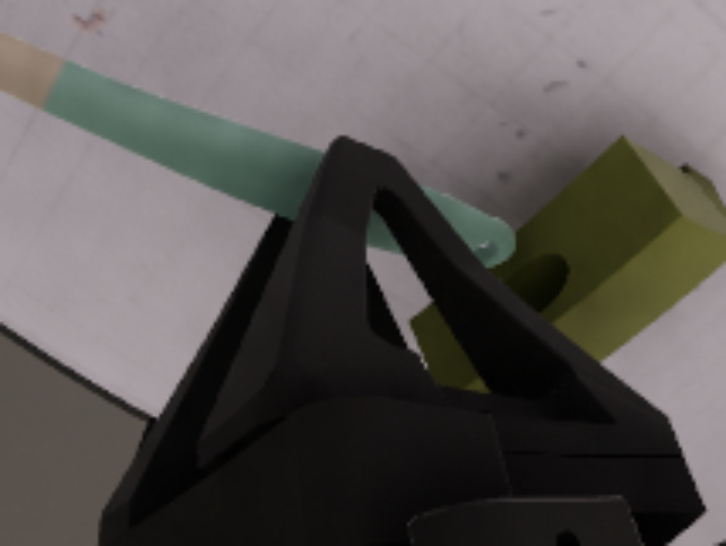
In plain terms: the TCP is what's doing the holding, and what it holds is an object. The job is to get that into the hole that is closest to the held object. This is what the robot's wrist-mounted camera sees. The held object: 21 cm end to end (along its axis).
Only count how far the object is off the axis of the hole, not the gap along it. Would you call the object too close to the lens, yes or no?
No
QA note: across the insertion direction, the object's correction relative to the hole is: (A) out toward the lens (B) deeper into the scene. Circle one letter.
A
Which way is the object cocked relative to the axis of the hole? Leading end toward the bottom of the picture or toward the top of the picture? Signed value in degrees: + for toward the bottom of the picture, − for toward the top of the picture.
1
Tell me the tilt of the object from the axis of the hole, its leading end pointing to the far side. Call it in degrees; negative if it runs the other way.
-12
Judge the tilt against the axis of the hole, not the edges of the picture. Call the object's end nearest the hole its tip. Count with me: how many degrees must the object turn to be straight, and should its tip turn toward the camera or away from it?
12 degrees, away from the camera.
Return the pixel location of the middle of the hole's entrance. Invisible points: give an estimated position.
(529, 290)
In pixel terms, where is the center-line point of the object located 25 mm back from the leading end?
(425, 226)
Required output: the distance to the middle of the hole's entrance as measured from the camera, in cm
17.4 cm
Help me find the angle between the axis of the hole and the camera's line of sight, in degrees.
35
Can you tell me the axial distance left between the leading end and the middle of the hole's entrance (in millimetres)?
3.6
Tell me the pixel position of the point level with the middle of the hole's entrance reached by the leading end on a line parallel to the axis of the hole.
(518, 254)
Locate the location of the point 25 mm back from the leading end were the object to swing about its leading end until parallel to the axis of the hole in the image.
(440, 231)
